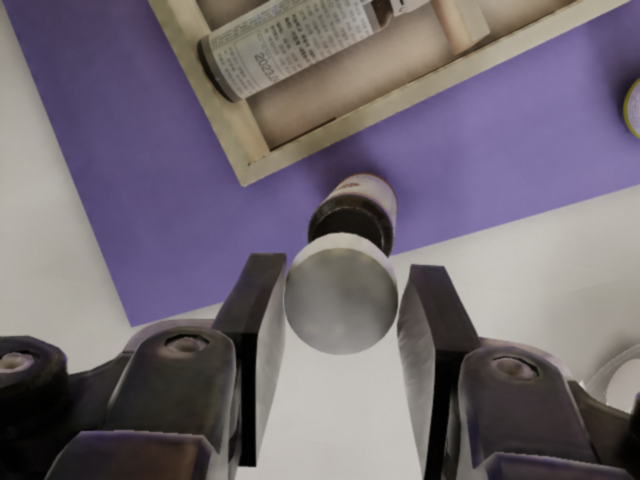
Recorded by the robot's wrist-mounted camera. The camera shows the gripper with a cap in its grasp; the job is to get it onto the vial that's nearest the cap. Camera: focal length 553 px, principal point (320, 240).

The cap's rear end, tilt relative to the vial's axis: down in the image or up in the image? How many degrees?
Down, 0.7°
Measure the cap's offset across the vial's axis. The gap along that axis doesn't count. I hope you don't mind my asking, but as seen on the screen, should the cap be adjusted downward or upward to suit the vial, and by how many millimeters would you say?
Upward, 0.9 mm
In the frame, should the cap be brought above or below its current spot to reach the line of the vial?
Above
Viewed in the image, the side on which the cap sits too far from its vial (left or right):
Right
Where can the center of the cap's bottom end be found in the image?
(341, 280)
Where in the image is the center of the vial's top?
(346, 245)
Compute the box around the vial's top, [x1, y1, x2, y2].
[311, 210, 381, 279]
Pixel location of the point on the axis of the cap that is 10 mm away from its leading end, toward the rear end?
(340, 296)
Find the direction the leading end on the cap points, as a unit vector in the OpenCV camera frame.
[0.06, -0.23, 0.97]
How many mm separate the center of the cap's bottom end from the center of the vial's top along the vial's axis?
Hard to tell when looking along the axis: roughly 16 to 31 mm. A side view would help.
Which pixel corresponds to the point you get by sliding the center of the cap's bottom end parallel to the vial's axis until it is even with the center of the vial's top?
(353, 249)
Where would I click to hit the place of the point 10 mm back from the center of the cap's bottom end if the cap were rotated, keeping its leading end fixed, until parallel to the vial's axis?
(336, 296)
